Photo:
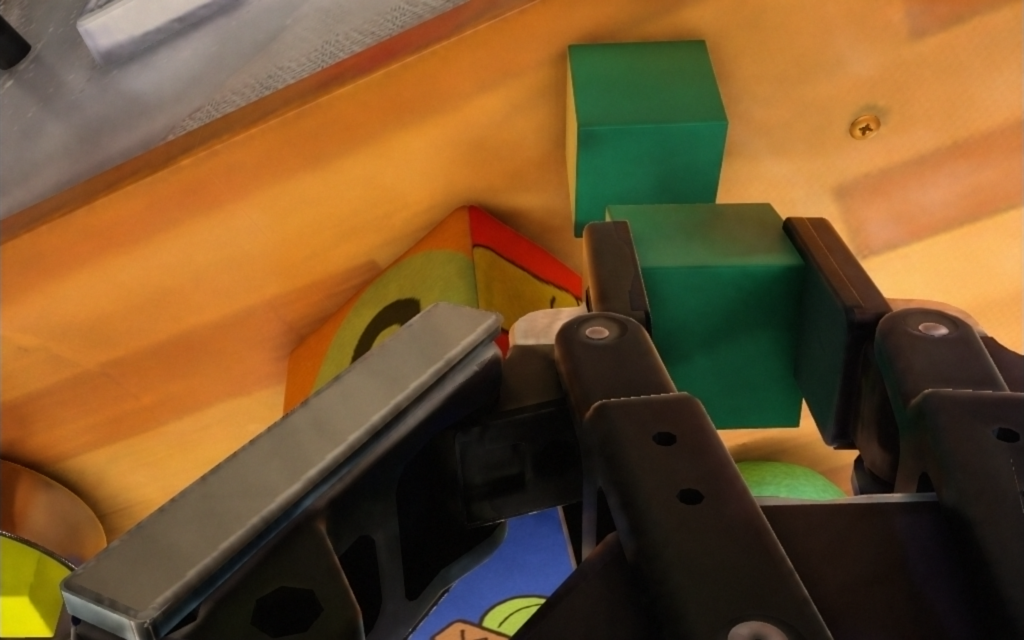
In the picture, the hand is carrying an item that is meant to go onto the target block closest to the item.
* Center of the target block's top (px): (647, 184)
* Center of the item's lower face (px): (683, 279)
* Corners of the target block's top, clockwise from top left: (576, 127), (730, 121), (712, 235), (573, 240)
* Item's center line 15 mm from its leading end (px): (699, 314)
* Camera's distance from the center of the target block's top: 20.8 cm
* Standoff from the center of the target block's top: 2.8 cm
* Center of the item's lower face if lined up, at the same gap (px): (666, 283)
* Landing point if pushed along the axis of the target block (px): (663, 179)

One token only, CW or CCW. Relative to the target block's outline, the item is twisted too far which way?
CW

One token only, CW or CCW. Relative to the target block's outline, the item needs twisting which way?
CCW

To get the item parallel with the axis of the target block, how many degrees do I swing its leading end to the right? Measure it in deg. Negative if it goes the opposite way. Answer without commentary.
5

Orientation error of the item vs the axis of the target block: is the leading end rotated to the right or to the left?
Left

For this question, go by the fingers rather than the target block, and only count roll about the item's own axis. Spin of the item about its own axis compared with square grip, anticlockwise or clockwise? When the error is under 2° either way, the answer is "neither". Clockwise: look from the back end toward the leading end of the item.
neither

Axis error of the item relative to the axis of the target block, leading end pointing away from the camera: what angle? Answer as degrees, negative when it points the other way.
21

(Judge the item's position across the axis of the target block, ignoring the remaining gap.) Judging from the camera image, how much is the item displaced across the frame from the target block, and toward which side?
3 mm toward the right
